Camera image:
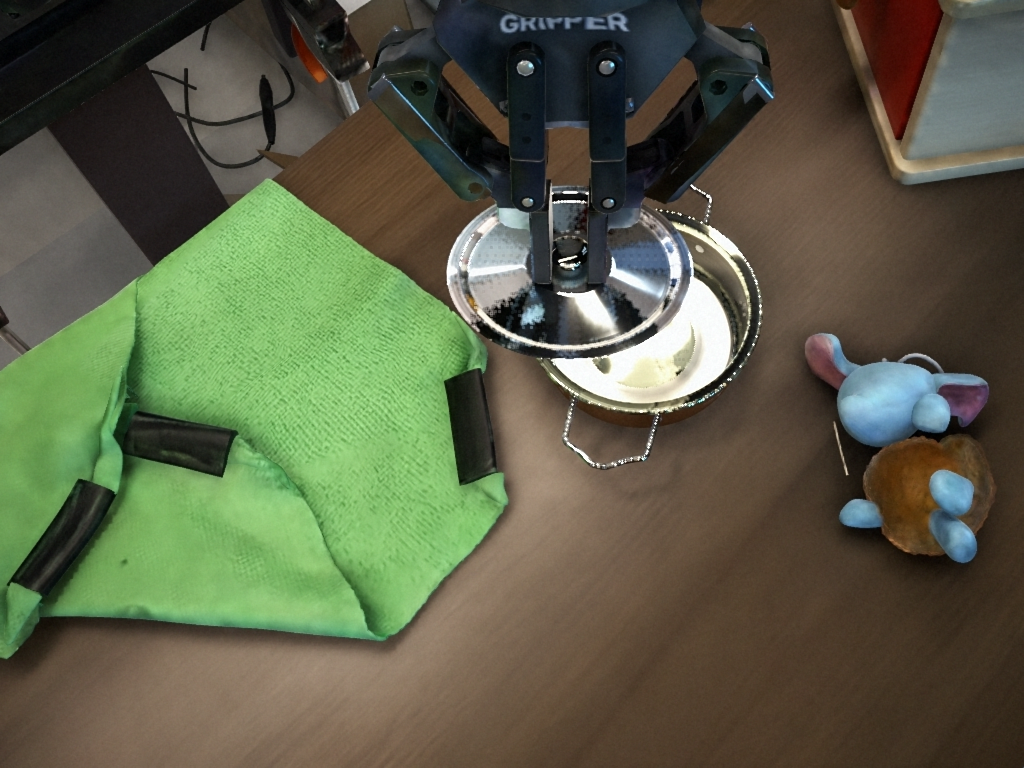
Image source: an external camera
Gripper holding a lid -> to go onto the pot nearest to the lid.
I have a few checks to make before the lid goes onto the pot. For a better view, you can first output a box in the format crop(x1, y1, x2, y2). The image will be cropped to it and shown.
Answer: crop(300, 0, 920, 620)
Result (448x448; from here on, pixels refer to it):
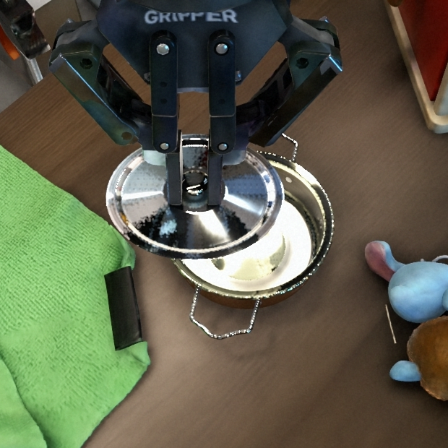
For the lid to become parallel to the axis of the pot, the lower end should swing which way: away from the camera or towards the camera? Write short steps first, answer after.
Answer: If it were straight, the lid would be seen about 32° from end-on
It's seen about 45° from end-on
Its rear end leans 45 - 32 = 13° away from the camera, so its lower end points towards the camera
So: away
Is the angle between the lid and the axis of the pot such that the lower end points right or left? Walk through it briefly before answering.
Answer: Lower end at (194, 195)
10 mm back along its center line: (194, 182)
If it were straight, that would be at (193, 185)
The difference has a component of 0.9 px right
At about 1.83 px/mm, that's 0.9 / 1.83 = 0.5 mm
Its rear end leans asin(0.5 / 10) = 3° that way, so its lower end points left
So: left
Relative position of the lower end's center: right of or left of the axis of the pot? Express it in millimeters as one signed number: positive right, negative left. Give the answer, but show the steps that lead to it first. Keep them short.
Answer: Lower end at (194, 195), pot at (246, 220)
Gap along the axis ≈ 25.0 mm
Pushed straight on, it lands at (196, 218)
Its miss has a component of 50.0 px left
Scale that way ≈ 1.72 px/mm
Offset = 50.0 / 1.72 = 29.1 mm
So: -29.1
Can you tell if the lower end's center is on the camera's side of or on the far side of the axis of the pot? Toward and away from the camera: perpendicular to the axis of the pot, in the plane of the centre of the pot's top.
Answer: far side
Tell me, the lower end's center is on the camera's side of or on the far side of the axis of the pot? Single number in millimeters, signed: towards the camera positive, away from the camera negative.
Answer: -3.2
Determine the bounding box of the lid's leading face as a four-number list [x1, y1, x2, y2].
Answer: [107, 137, 281, 261]
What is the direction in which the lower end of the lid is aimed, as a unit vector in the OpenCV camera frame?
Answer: [0.04, 0.62, 0.78]
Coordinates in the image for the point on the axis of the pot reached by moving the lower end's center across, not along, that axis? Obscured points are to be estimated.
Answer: (247, 197)
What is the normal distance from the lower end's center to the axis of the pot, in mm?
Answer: 29.3 mm
